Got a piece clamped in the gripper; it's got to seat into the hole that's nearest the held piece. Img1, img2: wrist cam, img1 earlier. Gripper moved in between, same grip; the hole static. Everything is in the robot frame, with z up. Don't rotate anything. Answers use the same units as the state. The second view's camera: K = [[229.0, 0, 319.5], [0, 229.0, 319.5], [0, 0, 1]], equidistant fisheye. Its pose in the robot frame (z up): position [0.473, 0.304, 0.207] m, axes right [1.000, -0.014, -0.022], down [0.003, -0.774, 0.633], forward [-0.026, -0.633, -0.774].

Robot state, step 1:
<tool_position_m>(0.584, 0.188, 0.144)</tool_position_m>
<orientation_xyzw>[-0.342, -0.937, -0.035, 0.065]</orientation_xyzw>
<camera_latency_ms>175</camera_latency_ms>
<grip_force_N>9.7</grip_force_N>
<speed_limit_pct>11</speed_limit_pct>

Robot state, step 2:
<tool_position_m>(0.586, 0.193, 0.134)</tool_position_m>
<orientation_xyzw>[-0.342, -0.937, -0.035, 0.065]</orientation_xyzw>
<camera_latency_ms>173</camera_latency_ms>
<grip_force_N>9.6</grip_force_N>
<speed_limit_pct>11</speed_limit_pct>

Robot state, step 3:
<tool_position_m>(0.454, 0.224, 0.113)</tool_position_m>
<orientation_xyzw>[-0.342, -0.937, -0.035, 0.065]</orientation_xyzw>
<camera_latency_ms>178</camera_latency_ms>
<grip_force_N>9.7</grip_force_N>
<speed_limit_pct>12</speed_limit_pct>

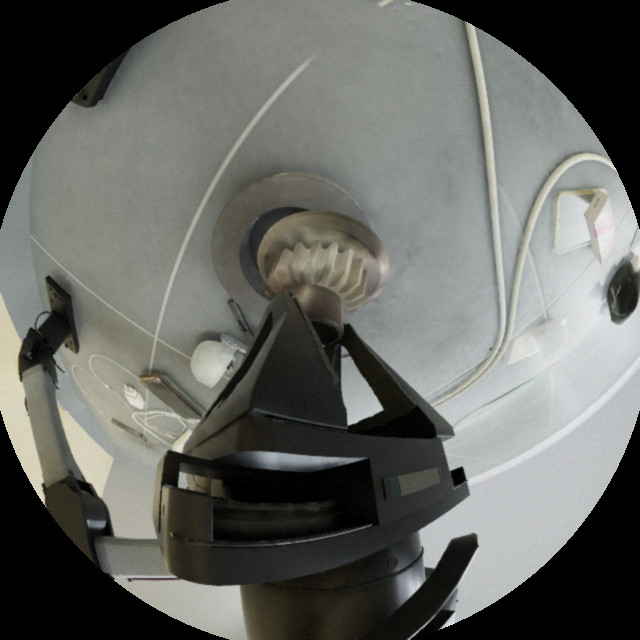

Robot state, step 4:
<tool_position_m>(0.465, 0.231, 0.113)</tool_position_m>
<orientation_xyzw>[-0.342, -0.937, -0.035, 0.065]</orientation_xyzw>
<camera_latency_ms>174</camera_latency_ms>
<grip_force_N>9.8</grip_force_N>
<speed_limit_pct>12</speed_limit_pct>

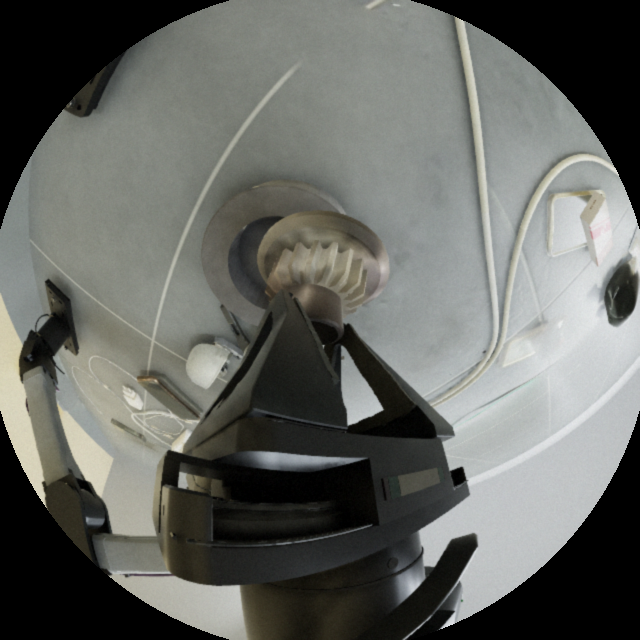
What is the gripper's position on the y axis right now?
0.231 m
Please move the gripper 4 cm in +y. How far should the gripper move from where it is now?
(0.000, 0.040, 0.000)
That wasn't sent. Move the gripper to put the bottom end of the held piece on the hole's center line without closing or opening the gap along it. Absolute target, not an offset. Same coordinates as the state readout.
(0.428, 0.213, 0.113)
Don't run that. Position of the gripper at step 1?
(0.584, 0.188, 0.144)
